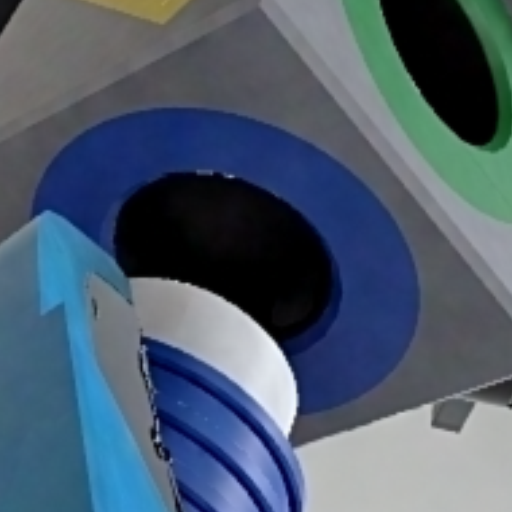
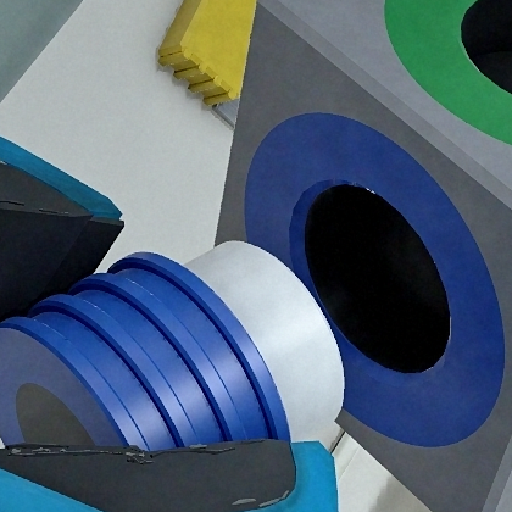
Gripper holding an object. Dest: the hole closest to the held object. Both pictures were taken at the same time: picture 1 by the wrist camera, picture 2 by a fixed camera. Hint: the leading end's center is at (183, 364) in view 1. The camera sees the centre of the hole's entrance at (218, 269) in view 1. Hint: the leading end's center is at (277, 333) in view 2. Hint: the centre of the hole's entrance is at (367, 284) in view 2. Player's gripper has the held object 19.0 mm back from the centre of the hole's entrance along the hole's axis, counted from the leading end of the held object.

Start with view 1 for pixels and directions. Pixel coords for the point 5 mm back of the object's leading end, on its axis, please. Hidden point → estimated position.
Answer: (171, 391)

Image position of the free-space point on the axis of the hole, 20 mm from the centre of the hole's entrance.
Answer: (183, 371)

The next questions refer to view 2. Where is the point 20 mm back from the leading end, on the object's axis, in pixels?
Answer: (173, 394)

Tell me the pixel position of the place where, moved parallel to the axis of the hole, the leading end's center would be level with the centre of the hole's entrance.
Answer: (365, 282)

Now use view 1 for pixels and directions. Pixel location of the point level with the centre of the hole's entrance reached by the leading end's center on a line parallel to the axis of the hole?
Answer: (216, 267)

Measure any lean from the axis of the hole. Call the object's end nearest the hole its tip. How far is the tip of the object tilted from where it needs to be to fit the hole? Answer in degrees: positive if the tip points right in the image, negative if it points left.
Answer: +4°

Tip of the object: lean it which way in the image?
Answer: Left

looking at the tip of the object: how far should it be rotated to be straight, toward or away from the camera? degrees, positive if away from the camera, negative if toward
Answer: +2°
